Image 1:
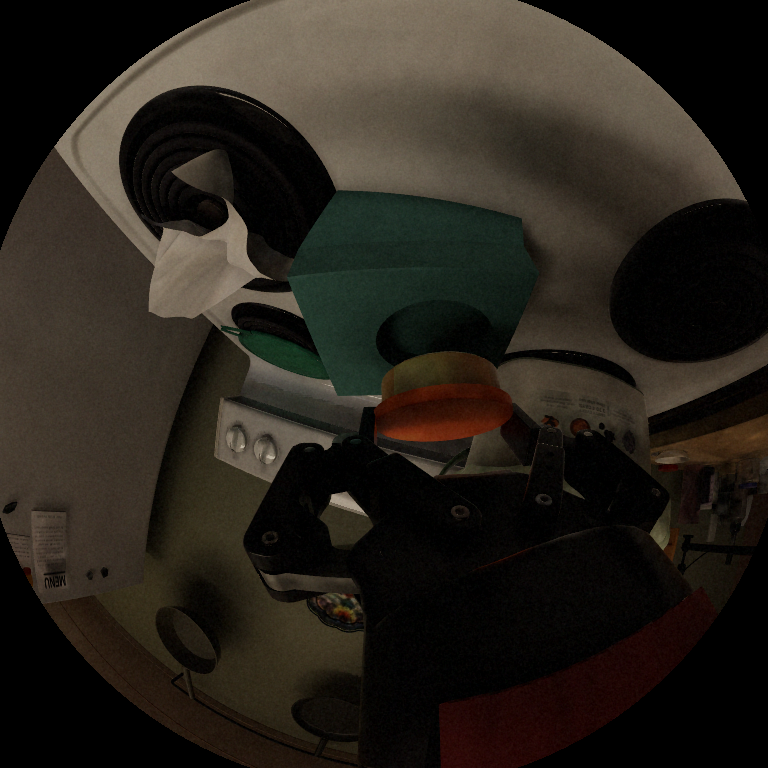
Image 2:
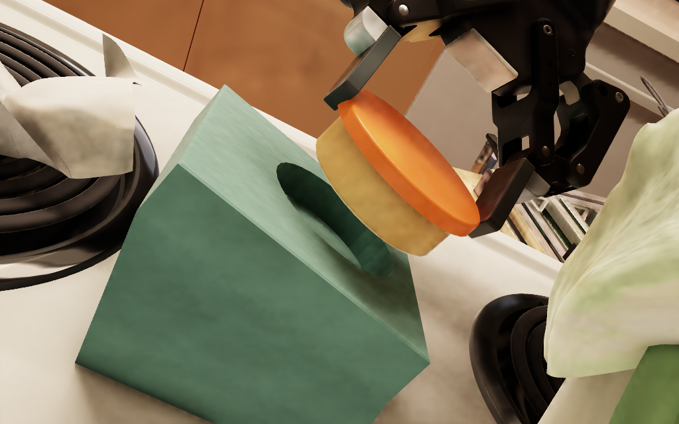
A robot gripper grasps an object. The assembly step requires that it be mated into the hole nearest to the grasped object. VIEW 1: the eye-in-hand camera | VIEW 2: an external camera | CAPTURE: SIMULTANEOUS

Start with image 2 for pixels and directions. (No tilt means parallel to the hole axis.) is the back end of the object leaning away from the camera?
no

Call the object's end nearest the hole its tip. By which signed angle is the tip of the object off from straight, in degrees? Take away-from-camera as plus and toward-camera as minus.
+4°

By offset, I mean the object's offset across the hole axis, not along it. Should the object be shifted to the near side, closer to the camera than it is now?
No

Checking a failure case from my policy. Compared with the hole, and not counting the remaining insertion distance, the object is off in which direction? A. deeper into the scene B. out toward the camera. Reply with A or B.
B

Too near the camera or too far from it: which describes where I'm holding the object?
Too near the camera.

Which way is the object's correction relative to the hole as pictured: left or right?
Left

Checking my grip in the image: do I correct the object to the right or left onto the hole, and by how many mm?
Left, 4.4 mm

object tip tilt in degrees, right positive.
-3

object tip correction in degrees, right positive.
3

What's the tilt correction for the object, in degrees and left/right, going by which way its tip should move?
3° right
